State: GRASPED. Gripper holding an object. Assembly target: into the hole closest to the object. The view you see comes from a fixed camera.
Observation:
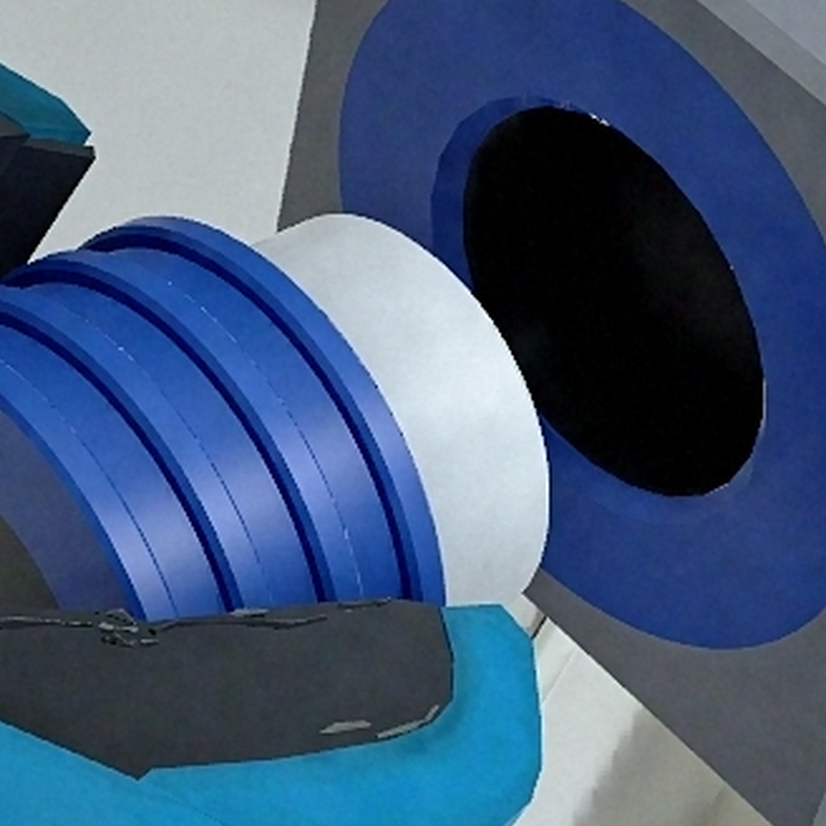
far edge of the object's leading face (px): (305, 472)

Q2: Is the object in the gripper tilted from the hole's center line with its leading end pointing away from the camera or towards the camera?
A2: away

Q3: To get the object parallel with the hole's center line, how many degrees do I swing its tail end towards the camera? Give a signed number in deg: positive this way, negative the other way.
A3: -2
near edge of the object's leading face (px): (518, 350)
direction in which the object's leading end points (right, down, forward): [0.68, -0.37, 0.63]
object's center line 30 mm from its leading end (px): (81, 575)
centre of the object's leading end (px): (407, 414)
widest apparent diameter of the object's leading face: 433 px
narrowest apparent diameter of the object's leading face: 245 px

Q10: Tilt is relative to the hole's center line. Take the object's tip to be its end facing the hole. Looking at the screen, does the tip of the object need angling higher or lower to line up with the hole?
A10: Higher
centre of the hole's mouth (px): (592, 313)
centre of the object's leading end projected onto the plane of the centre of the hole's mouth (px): (588, 309)
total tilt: 4°
